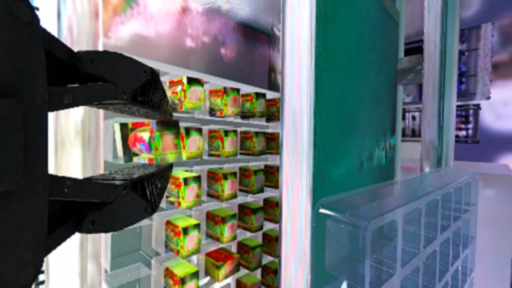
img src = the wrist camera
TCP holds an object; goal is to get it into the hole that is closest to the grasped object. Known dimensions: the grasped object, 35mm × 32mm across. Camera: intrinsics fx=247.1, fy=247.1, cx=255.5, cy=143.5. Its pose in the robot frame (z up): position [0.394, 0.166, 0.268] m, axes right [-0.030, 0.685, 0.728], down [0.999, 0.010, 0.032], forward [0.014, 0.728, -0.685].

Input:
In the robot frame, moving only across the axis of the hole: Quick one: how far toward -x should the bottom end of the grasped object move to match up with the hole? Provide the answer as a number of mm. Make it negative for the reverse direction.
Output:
-1
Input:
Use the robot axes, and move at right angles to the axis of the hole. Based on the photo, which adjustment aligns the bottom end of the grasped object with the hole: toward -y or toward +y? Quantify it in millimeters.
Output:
+y, 5 mm
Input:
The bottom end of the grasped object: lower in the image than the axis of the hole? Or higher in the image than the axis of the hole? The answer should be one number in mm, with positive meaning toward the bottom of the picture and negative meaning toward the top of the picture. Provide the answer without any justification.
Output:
0
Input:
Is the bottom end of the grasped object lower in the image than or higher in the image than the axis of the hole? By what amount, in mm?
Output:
0 mm
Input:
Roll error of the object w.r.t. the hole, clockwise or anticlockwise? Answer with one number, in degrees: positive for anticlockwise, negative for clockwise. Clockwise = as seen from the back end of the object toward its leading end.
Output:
7.8
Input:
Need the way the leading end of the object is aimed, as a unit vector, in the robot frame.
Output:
[0.02, -0.11, -0.99]
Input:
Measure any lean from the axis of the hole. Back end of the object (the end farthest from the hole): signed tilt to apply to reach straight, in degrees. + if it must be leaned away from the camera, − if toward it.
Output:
-6.4°
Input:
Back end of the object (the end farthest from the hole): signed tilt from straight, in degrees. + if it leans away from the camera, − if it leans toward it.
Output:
6.4°
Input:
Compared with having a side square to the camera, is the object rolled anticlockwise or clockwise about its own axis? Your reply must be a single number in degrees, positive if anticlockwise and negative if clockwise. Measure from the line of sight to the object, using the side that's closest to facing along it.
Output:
7.7
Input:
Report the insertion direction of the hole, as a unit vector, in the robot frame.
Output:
[0.00, 0.00, -1.00]
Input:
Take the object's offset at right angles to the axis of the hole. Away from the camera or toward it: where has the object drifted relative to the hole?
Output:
Toward it
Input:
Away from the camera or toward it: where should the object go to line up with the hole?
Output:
Away from it
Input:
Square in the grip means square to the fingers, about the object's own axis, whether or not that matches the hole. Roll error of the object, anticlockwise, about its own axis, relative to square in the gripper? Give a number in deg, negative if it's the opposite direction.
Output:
6.7
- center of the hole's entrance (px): (137, 141)
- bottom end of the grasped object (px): (134, 140)
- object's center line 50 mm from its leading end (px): (168, 141)
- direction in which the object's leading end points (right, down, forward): [-0.80, -0.02, 0.60]
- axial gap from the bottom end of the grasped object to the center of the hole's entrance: 6 mm
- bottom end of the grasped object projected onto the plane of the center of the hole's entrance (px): (132, 140)
